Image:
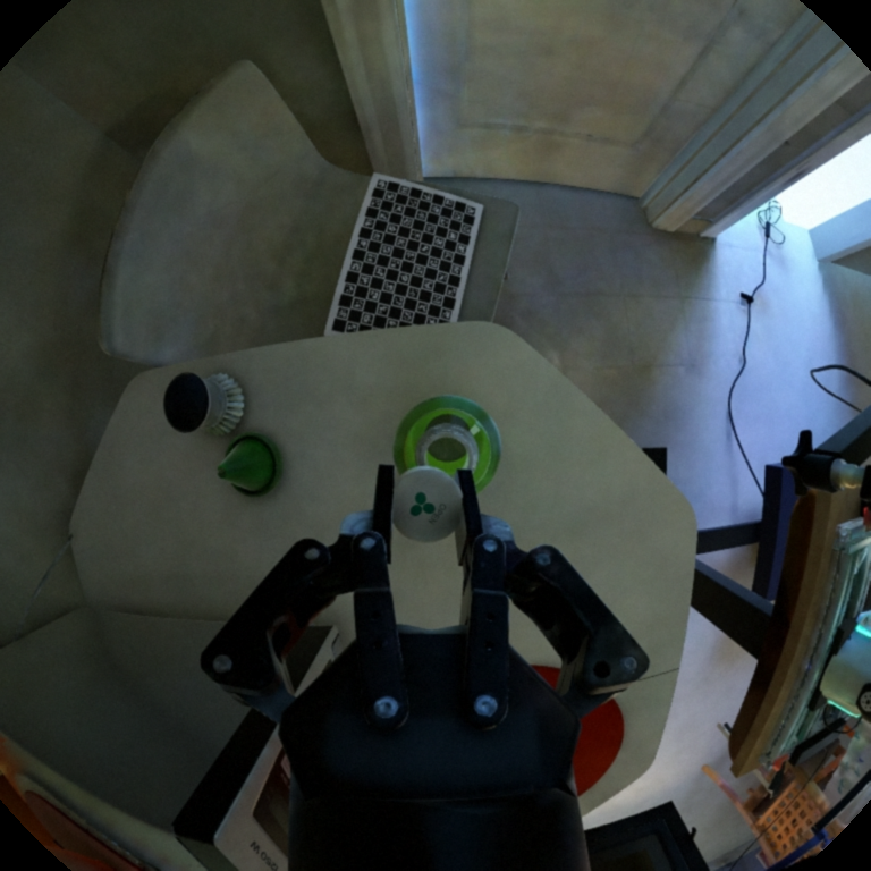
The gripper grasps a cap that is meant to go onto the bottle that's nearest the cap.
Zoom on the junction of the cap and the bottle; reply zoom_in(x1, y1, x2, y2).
zoom_in(350, 400, 550, 600)
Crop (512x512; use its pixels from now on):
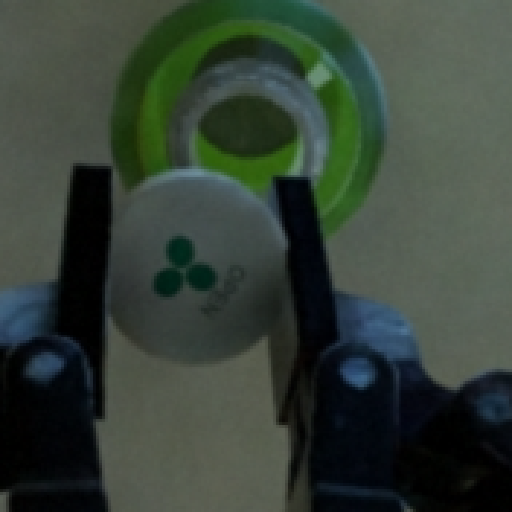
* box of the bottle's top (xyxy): [177, 83, 315, 220]
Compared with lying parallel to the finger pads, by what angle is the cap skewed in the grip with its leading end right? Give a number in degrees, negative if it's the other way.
0
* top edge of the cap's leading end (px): [189, 167]
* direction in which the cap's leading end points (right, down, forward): [-0.09, 0.00, 1.00]
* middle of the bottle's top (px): [246, 151]
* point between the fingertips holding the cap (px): [190, 211]
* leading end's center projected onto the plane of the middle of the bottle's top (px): [193, 242]
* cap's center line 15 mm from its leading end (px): [195, 271]
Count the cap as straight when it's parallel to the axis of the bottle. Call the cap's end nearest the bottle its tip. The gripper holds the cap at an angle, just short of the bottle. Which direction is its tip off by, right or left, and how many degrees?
Left, 7 degrees
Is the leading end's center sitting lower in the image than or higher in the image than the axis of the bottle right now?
lower
